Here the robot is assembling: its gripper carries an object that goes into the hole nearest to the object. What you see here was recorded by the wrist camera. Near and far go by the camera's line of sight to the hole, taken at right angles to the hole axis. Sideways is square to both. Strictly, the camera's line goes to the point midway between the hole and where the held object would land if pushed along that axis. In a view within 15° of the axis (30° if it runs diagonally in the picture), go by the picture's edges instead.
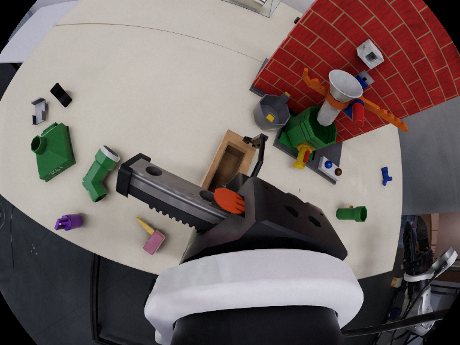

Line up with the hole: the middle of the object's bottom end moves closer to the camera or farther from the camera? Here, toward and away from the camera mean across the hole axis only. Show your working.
Leading end at (239, 166), hole at (226, 172)
Gap along the axis ≈ 14.1 mm
Pushed straight in, it lands at (235, 168)
Its miss has a component of 9.7 px farther from the camera
Scale that way ≈ 0.79 px/mm
Offset = 9.7 / 0.79 = 12.3 mm
=> closer
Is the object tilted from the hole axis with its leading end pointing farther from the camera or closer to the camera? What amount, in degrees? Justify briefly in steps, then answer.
Leading end at (239, 166)
50 mm back along its center line: (248, 167)
If it were straight, that would be at (258, 155)
The difference has a component of 13.9 px closer to the camera
At about 1.03 px/mm, that's 13.9 / 1.03 = 13.5 mm
Its rear end leans asin(13.5 / 50) = 16° that way, so its leading end points farther from the camera
=> farther, 16°
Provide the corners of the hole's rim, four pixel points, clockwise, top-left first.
(228, 144), (244, 153), (224, 201), (206, 193)
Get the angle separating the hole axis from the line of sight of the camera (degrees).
18°
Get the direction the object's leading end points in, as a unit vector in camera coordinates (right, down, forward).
[-0.10, -0.06, 0.99]
